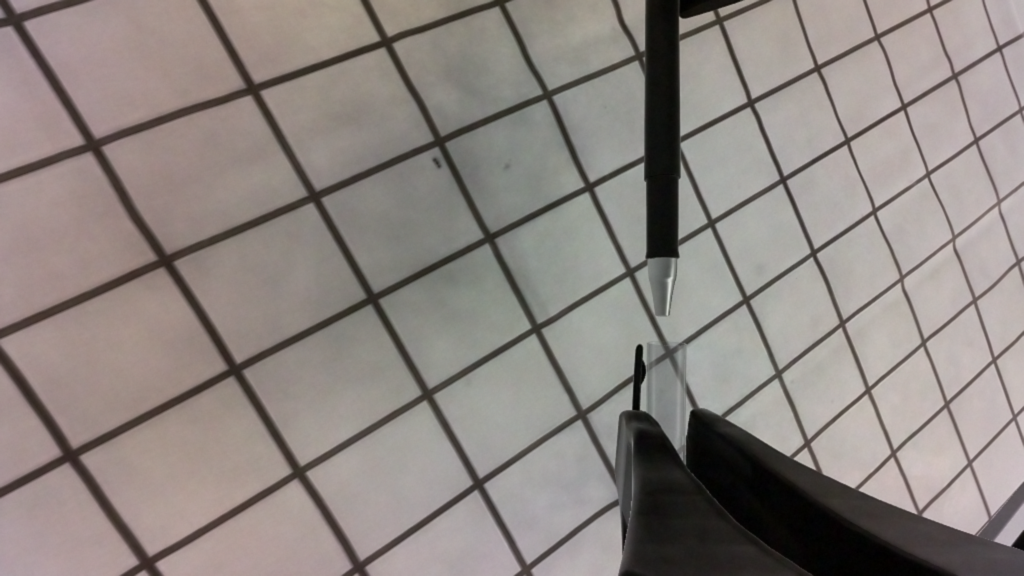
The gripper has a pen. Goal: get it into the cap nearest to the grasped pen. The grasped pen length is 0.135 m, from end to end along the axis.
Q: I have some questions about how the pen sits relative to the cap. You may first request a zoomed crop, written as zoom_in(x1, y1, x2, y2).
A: zoom_in(570, 210, 750, 390)
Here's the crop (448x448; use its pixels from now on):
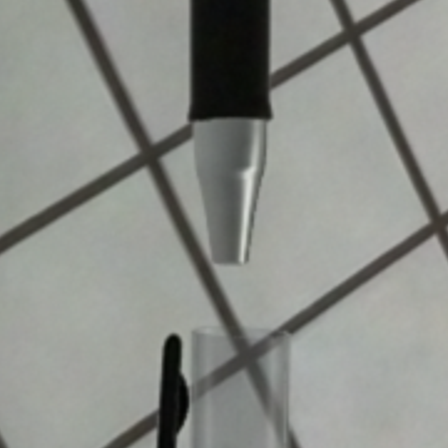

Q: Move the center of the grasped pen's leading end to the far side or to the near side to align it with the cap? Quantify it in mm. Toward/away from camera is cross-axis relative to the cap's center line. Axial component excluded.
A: Hard to tell from this view: probably between 5.0 mm to the near side and 6.0 mm to the far side. I'd look again from closer, or from another side.

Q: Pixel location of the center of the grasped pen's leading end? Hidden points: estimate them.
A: (229, 264)

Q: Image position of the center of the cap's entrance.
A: (239, 332)

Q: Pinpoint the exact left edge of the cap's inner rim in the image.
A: (194, 329)

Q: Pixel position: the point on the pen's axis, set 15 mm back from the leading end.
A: (229, 124)

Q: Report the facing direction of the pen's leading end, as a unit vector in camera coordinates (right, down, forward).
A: [-0.01, 1.00, -0.04]

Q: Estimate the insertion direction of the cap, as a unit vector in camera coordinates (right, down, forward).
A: [-0.01, 1.00, 0.00]

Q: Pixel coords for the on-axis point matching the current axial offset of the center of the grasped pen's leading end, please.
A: (240, 266)

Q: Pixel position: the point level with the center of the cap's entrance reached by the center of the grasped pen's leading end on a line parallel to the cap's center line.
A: (229, 328)
